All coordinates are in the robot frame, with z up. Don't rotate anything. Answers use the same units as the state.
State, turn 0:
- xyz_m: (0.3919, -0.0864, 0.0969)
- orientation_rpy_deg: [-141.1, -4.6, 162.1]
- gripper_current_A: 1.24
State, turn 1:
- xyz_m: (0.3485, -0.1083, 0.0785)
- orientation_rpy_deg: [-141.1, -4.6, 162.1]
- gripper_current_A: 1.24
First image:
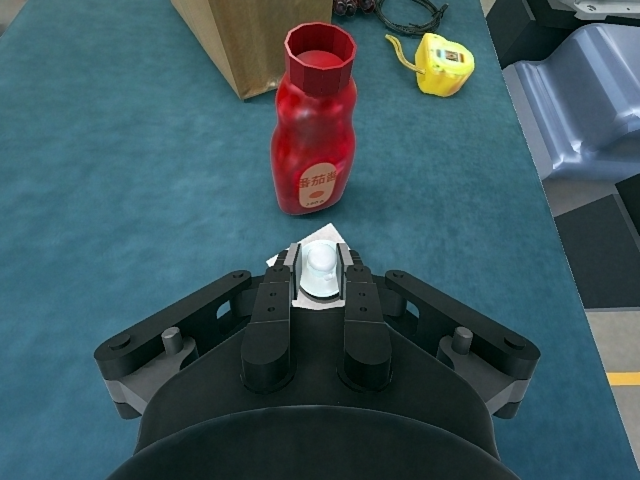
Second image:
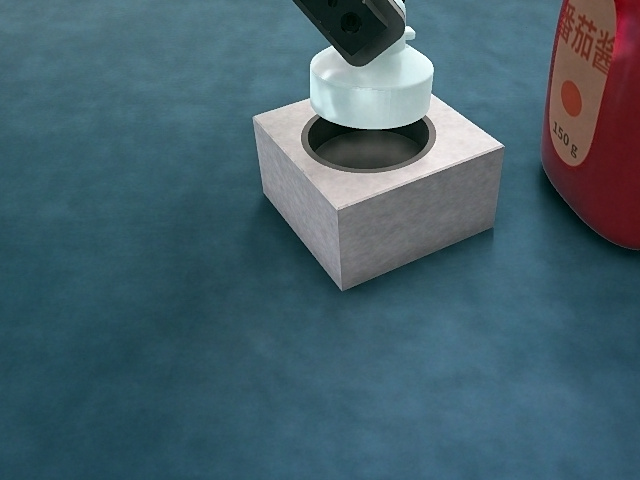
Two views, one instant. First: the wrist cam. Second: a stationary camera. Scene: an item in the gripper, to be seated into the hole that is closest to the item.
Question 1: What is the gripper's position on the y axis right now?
-0.1083

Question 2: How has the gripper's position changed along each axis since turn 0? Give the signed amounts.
(-0.0434, -0.0219, -0.0184)

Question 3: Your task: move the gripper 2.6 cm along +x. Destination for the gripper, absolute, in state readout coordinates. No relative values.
(0.3745, -0.1083, 0.0785)
